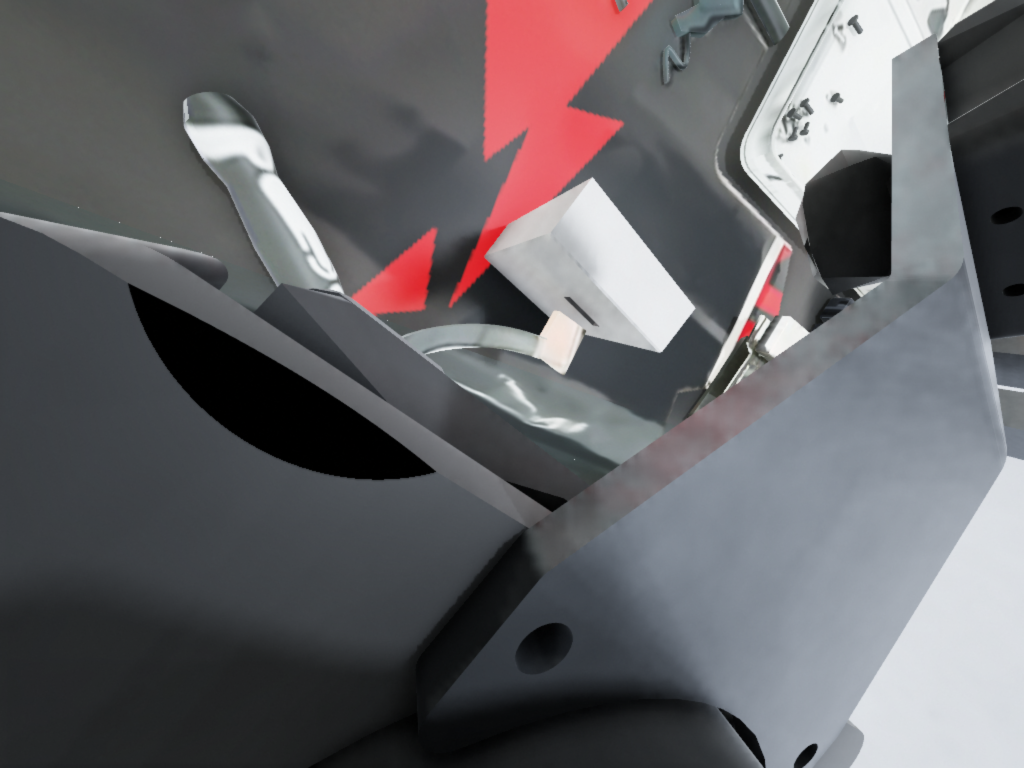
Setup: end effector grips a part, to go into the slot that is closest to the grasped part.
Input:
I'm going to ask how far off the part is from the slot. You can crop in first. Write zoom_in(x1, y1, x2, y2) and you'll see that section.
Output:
zoom_in(450, 260, 620, 430)
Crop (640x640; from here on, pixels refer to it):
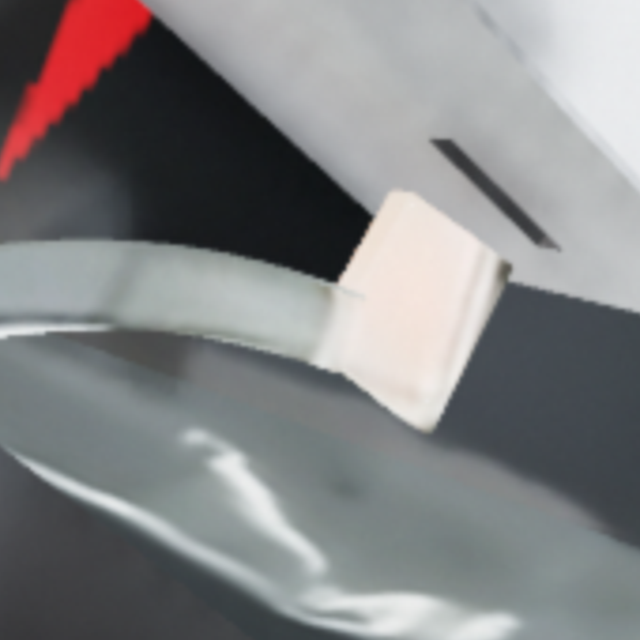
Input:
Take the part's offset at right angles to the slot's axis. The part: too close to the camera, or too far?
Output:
Too close
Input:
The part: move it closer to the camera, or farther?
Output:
Farther
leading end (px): (467, 228)
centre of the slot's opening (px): (496, 195)
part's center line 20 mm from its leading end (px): (345, 386)
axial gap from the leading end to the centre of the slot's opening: 5 mm
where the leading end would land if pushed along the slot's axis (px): (497, 188)
